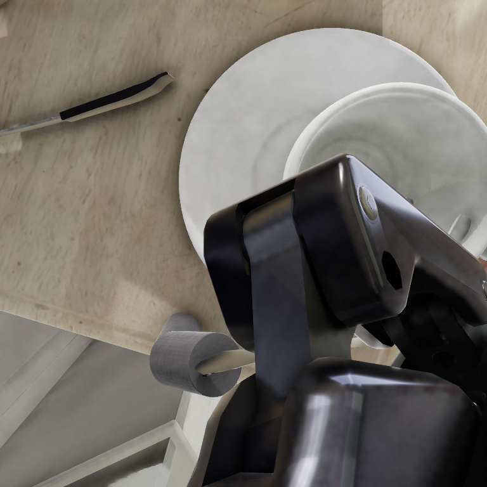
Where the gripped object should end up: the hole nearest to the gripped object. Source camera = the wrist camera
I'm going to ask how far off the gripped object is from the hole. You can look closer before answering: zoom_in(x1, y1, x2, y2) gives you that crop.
zoom_in(130, 280, 290, 440)
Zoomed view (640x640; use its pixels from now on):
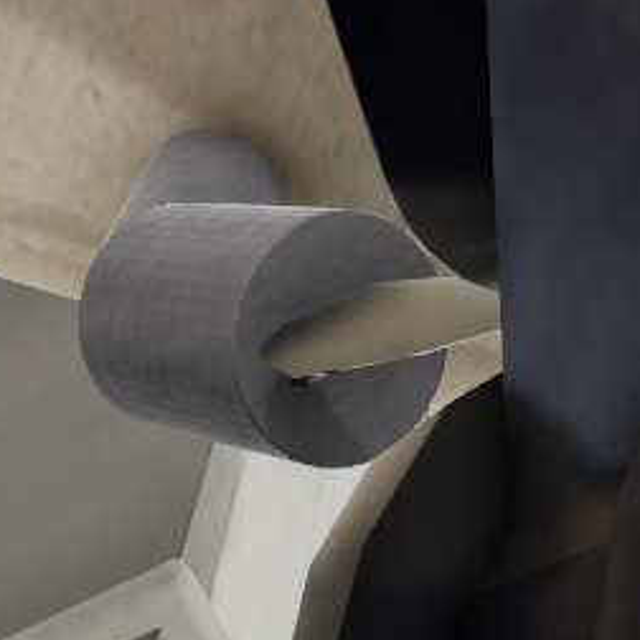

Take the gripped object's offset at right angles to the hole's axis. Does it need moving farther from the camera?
Yes.

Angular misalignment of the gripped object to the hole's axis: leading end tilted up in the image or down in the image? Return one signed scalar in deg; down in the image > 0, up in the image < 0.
9

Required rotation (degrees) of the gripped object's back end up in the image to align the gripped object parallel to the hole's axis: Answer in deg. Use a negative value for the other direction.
-9

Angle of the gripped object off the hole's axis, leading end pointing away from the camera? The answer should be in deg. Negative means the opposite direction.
-1

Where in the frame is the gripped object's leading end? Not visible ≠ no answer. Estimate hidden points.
(276, 338)

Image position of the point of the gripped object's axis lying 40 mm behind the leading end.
(463, 311)

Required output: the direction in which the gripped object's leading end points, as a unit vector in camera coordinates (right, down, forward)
[-0.60, 0.26, 0.76]

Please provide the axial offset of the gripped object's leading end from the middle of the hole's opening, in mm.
3.4 mm

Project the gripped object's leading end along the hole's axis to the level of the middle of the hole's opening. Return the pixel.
(264, 337)

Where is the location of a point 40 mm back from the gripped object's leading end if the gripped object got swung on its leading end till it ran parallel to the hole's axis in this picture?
(451, 365)
